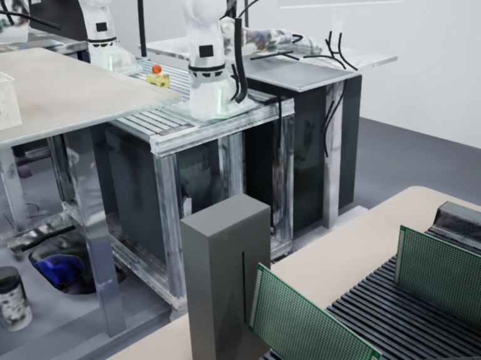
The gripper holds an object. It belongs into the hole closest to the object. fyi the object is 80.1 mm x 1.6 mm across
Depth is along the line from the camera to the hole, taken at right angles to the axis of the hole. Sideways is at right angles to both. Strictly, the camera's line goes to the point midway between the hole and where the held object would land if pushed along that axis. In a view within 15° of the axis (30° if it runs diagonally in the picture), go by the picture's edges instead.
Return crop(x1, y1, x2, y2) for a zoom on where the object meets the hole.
crop(170, 170, 360, 360)
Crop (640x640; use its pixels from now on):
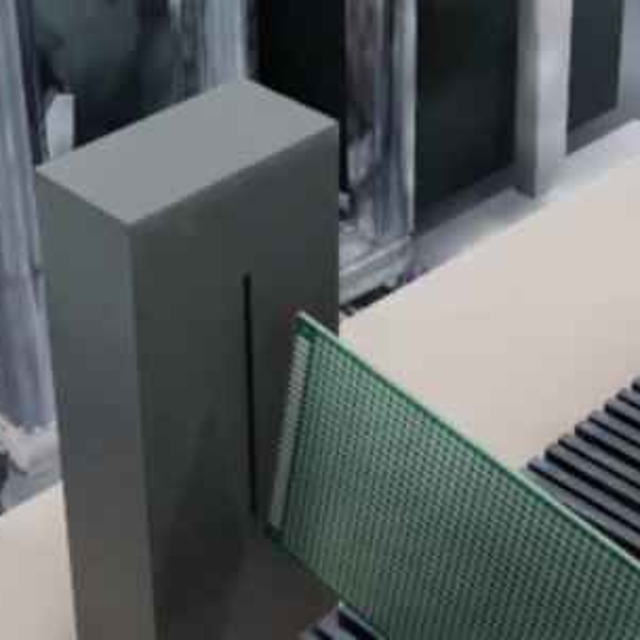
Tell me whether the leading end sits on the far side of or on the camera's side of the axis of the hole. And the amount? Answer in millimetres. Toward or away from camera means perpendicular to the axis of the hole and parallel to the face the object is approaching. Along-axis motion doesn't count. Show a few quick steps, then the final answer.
Leading end at [281, 427], hole at [250, 402]
Gap along the axis ≈ 11.4 mm
Pushed straight in, it lands at [251, 407]
Its miss has a component of 3.6 px away from the camera
Scale that way ≈ 2.2 px/mm
Offset = 3.6 / 2.2 = 1.6 mm
Final answer: Far side, 1.6 mm
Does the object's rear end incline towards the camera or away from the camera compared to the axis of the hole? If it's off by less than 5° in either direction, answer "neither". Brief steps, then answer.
If it were straight, the object would be seen about 56° from end-on
It's seen about 64° from end-on
Its rear end leans 64 - 56 = 8° away from the camera, so its leading end points towards the camera
Final answer: Away
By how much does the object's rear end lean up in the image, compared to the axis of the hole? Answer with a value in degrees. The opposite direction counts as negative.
-5
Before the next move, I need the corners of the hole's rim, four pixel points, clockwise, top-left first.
[243, 277], [250, 273], [257, 518], [250, 522]
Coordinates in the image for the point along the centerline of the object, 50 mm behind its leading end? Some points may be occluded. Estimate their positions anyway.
[426, 544]
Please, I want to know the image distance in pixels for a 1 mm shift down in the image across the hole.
3.8
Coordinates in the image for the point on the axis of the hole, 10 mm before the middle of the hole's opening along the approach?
[276, 419]
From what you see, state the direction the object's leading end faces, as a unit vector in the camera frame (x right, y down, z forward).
[-0.69, -0.44, 0.57]
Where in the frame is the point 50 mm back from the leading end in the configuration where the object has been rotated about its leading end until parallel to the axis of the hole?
[425, 522]
